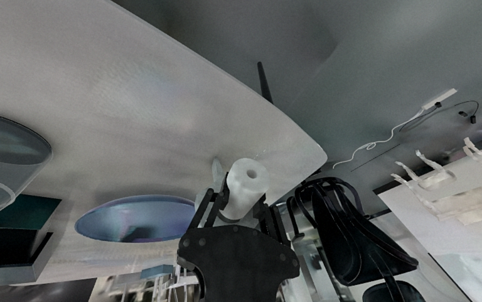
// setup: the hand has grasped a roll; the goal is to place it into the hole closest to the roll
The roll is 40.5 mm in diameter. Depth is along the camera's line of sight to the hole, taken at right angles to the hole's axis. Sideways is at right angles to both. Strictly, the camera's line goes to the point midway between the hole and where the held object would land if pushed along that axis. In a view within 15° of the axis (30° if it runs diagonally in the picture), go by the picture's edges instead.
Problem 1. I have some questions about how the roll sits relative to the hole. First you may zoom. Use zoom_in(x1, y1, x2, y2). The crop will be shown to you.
zoom_in(160, 140, 260, 240)
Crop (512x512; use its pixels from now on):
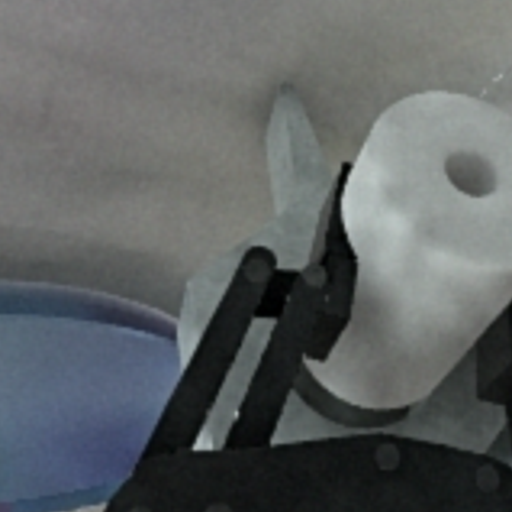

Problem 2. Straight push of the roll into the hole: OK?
Yes. It's lined up and straight, so push it straight in.

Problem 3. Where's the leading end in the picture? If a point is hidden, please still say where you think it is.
(373, 323)

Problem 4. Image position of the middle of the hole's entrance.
(361, 337)

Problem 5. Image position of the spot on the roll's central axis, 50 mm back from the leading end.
(449, 205)

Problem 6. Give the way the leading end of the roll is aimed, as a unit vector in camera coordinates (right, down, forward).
[-0.34, 0.69, 0.64]

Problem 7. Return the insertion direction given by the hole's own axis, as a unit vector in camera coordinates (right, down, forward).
[-0.31, 0.69, 0.65]

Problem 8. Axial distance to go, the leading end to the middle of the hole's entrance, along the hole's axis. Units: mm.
8.9 mm

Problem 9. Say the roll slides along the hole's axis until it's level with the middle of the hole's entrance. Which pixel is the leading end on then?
(363, 339)

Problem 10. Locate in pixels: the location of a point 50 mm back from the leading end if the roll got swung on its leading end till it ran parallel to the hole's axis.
(444, 206)
